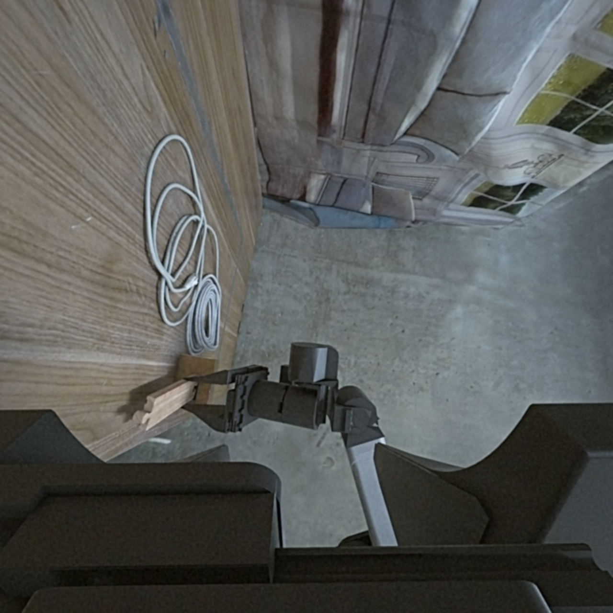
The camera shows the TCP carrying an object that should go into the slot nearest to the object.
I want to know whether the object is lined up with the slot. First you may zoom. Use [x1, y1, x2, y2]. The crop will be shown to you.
[130, 350, 230, 450]
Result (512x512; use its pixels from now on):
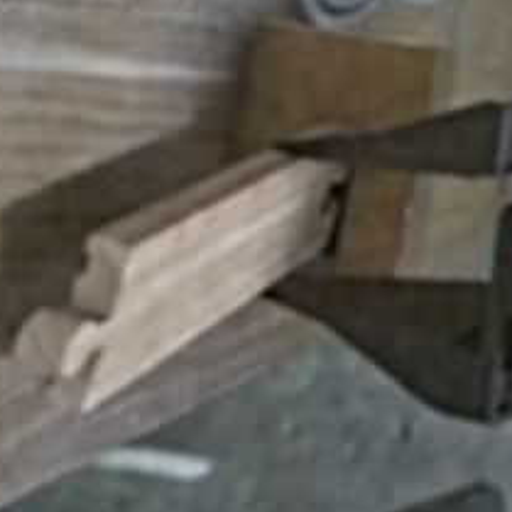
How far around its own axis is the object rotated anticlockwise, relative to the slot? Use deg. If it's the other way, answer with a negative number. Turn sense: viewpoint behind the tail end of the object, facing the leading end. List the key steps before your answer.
Across its leading end, its midline runs from (309, 178) to (343, 188)
Matched to the slot, that would run from (308, 180) to (344, 185)
So it's rolled about 7° clockwise
Answer: -7
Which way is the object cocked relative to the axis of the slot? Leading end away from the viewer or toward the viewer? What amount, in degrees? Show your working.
If it were straight, the object would be seen about 17° from end-on
It's seen about 23° from end-on
Its tail end leans 23 - 17 = 6° away from the viewer, so its leading end points toward the viewer
Answer: Toward, 6°
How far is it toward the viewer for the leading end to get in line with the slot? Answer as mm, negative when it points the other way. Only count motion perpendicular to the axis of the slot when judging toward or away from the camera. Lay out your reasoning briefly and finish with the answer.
Leading end at (326, 183), slot at (326, 200)
Gap along the axis ≈ 7.7 mm
Pushed straight in, it lands at (333, 180)
Its miss has a component of 11.5 px toward the viewer
Scale that way ≈ 3.17 px/mm
Offset = 11.5 / 3.17 = 3.6 mm
Answer: -3.6
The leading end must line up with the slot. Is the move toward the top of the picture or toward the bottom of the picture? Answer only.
Down
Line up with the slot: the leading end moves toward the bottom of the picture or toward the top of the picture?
Down
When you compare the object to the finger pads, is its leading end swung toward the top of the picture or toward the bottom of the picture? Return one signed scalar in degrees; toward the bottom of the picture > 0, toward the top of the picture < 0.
-1
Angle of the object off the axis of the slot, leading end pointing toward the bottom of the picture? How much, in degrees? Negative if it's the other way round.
-5
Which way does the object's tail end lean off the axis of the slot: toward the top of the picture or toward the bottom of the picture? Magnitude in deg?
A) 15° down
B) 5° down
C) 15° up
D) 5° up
B
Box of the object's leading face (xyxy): [291, 120, 360, 246]
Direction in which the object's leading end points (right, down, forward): [-0.01, 0.05, 1.00]
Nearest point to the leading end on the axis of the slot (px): (319, 202)
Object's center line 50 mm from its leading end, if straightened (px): (275, 199)
